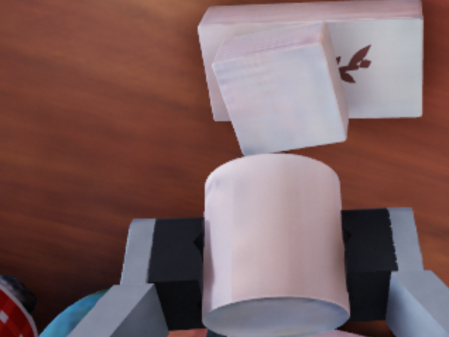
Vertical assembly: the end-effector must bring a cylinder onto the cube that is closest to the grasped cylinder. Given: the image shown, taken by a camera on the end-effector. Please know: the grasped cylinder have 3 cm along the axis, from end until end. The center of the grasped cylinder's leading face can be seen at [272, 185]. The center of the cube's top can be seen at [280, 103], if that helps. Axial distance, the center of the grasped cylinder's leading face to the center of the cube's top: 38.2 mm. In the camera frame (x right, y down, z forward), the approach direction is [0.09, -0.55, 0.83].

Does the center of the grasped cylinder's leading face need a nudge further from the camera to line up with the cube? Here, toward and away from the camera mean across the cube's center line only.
yes
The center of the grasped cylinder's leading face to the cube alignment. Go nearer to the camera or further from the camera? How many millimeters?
2 mm further
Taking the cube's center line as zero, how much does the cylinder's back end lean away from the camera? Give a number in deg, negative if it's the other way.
25
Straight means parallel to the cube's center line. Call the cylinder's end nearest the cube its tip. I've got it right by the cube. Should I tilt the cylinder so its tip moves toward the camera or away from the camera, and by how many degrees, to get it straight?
Tip away from the camera, 25°
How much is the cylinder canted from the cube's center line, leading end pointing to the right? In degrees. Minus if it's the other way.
-13
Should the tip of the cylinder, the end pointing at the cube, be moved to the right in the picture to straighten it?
Yes
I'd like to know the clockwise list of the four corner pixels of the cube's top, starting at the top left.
[209, 63], [322, 42], [347, 142], [243, 158]
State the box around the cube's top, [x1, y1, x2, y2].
[209, 42, 347, 158]
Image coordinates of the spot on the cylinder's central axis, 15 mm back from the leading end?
[274, 250]
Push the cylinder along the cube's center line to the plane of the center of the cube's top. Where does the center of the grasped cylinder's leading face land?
[292, 99]
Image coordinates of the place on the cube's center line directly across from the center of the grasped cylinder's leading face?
[258, 190]
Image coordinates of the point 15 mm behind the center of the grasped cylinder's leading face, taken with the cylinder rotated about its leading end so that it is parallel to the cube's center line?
[262, 229]
